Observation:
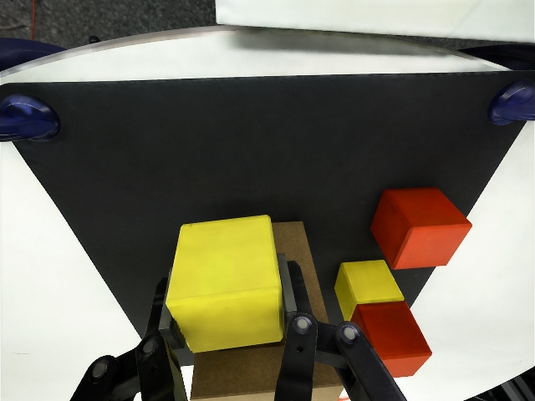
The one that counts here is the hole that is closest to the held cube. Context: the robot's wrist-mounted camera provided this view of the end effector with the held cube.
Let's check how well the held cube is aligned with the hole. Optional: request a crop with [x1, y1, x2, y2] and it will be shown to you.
[110, 141, 370, 401]
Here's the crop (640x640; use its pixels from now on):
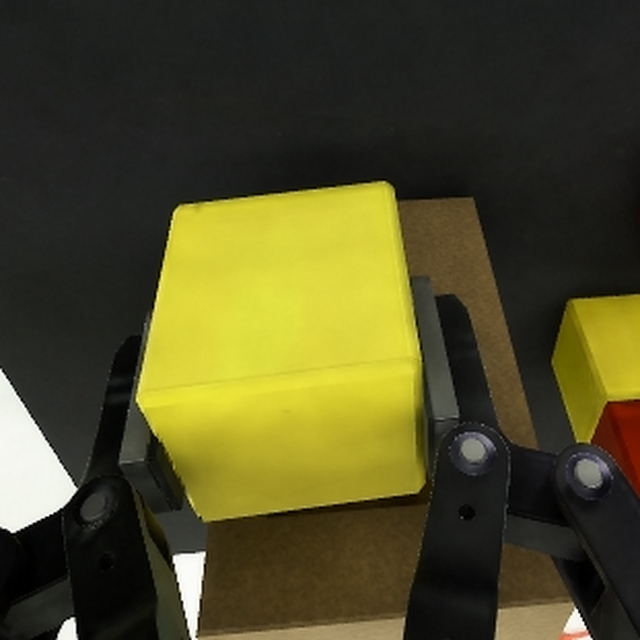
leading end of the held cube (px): x=310, y=404
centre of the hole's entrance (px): x=355, y=411
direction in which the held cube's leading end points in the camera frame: [0.06, 0.77, 0.63]
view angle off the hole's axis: 30°
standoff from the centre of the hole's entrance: 23.2 mm
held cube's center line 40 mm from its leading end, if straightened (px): x=298, y=301
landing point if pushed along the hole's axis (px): x=316, y=451
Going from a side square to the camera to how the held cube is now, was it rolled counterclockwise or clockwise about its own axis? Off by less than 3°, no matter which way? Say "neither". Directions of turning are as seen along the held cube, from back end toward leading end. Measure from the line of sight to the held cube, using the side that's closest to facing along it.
clockwise
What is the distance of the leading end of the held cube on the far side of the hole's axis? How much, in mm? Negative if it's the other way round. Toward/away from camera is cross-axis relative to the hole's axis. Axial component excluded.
-10.2
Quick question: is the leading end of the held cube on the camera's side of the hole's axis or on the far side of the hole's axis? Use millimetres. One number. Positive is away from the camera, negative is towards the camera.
-10.2
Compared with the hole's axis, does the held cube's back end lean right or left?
left
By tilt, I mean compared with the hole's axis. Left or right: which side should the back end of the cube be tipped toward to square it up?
Right
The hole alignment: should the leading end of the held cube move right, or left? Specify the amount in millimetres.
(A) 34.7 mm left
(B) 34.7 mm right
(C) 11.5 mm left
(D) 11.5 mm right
D
